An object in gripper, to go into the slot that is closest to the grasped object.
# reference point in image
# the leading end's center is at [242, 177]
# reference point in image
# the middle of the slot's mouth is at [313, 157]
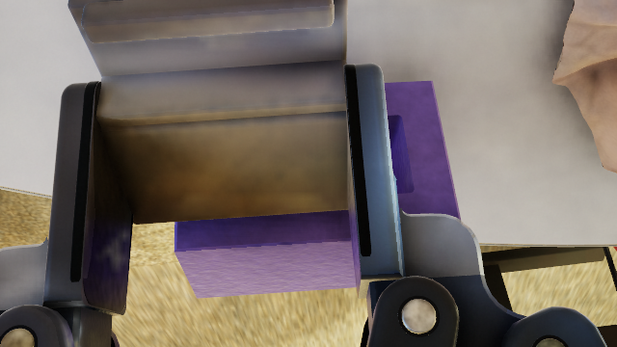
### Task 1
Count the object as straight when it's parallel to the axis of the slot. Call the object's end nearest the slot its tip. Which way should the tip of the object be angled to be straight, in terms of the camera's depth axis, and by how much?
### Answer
Away from the camera, 6°
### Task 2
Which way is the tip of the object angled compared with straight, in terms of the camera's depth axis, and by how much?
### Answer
Toward the camera, 6°
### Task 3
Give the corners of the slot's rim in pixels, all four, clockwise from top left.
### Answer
[216, 124], [401, 114], [414, 192], [217, 204]
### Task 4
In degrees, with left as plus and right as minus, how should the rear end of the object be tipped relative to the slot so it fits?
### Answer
-4°
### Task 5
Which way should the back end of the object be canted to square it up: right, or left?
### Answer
It should be canted right.
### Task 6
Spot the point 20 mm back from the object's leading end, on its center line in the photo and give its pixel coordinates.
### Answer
[228, 117]
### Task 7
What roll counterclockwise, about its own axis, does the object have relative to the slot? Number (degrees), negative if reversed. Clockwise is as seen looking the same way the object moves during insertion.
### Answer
-1
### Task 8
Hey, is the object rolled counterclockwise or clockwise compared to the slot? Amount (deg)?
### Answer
1 deg clockwise
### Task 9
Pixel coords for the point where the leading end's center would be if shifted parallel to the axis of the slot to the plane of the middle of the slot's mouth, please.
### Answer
[245, 198]
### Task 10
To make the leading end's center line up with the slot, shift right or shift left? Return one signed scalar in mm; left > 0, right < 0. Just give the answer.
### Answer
-15.3
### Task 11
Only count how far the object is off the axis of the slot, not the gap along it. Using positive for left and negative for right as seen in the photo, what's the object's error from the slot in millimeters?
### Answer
+15.3 mm
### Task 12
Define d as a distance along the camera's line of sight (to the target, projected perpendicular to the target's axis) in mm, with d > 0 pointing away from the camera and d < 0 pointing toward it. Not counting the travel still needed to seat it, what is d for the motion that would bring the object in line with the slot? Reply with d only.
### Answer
9.8
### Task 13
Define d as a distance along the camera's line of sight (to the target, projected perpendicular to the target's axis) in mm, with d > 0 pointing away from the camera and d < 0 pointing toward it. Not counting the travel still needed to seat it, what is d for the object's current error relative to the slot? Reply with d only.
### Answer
-9.8
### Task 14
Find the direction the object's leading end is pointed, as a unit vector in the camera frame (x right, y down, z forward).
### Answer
[0.04, 0.54, 0.84]
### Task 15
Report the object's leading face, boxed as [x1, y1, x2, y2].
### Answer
[133, 131, 352, 227]
